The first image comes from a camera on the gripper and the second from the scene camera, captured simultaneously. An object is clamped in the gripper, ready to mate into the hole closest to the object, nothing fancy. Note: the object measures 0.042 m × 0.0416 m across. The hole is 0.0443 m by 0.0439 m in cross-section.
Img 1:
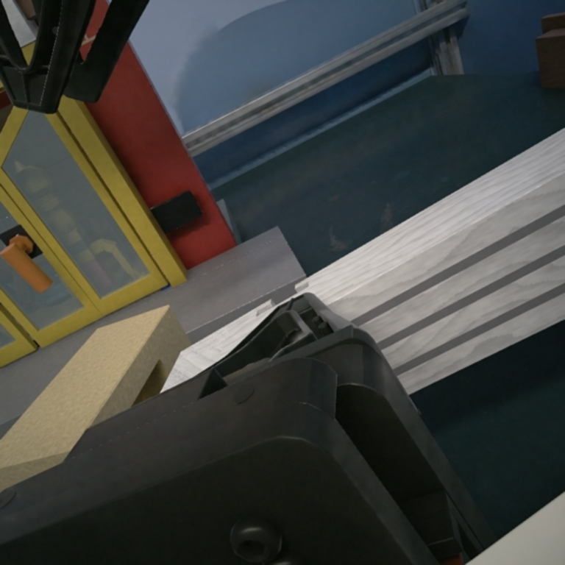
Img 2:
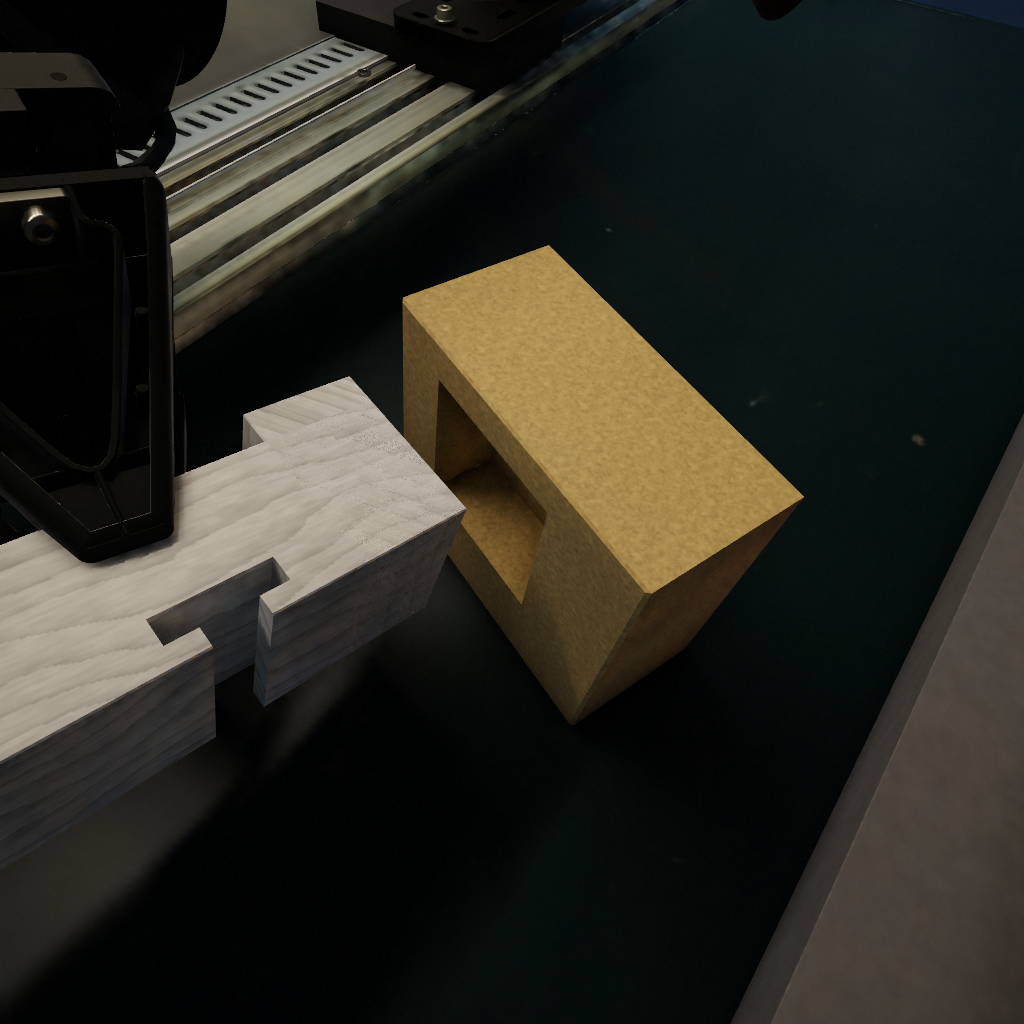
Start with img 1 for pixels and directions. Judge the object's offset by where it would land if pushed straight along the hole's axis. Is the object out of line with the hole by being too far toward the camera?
Yes
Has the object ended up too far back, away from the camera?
No
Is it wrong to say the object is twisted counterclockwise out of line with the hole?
Yes
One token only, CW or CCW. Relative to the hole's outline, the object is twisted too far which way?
CW
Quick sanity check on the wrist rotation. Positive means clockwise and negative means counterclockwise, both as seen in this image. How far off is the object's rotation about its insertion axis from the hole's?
4°
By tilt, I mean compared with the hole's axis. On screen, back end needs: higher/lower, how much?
Lower, 12°
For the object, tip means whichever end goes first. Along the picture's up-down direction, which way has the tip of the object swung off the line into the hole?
Downward
